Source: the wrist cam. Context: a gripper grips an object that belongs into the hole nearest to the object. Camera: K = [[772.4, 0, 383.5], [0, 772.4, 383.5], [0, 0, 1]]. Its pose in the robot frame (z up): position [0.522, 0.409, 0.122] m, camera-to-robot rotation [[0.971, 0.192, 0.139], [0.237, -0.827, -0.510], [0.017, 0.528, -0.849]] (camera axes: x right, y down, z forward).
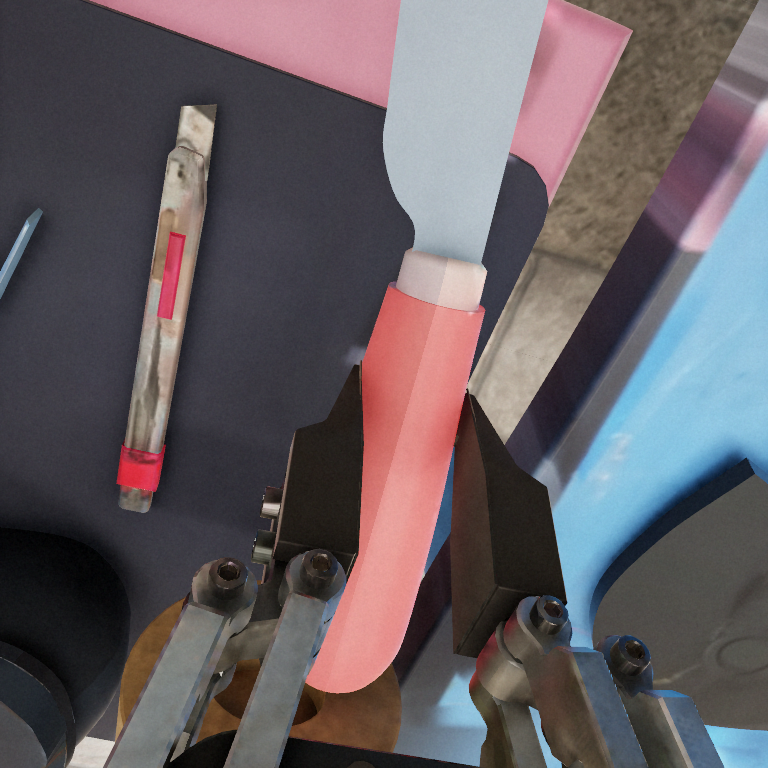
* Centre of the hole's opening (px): (267,684)
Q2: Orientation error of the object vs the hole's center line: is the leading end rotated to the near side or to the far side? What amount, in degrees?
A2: Near side, 8°
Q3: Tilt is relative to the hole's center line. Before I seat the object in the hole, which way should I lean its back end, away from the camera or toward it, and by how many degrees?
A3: Toward the camera, by 8 degrees.
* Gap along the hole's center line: 10.6 mm
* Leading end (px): (328,675)
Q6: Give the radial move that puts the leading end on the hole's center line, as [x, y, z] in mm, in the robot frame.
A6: [-14.5, 0.0, -2.6]
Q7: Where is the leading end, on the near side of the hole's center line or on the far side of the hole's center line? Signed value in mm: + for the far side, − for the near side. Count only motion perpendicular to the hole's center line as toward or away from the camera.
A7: -0.2
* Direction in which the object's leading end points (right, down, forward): [-0.23, 0.90, 0.38]
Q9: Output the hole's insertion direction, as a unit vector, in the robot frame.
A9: [0.00, -1.00, 0.00]
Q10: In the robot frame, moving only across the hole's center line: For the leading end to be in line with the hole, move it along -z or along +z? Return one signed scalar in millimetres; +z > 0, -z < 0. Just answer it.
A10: -2.6
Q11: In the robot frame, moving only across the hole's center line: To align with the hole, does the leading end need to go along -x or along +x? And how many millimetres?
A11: -x, 14.5 mm
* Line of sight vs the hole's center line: 37°
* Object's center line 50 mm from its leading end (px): (371,514)
